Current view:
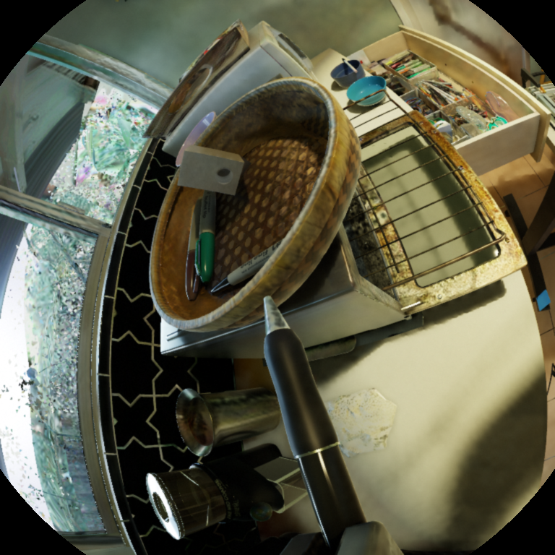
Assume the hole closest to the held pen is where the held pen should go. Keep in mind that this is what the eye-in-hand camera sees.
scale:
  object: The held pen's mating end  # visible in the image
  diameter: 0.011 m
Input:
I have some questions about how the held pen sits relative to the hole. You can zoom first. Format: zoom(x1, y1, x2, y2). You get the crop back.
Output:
zoom(140, 120, 470, 450)
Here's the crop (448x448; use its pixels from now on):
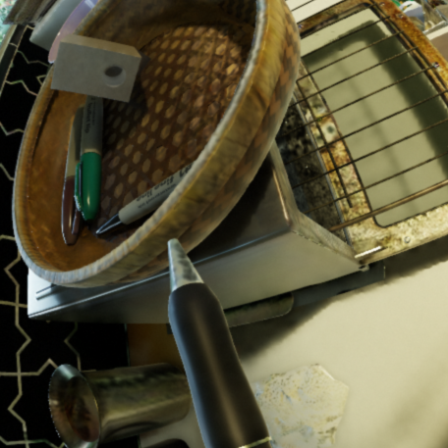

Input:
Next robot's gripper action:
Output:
Swing the held pen's back end 7 degrees up in the image, pivoting on its leading end. Move the held pen 7.1 mm left and 4.7 mm up in the image. Then push it straight in.

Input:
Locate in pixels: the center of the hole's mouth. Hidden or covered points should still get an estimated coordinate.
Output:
[114, 76]

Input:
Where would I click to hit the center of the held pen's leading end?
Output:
[173, 242]

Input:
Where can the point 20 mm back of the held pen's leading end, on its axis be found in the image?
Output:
[196, 315]

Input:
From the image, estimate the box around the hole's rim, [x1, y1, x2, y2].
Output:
[102, 64, 125, 87]

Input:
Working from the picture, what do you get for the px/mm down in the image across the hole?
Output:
1.4

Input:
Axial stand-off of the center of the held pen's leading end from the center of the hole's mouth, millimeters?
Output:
Unclear from nearly end-on: probably 138 to 161 mm. A look from the side would settle it.

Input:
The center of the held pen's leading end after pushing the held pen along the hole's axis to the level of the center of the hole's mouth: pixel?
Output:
[125, 81]

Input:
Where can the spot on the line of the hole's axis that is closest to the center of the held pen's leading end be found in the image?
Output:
[142, 232]

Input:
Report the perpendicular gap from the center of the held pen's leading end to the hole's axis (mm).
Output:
8.5
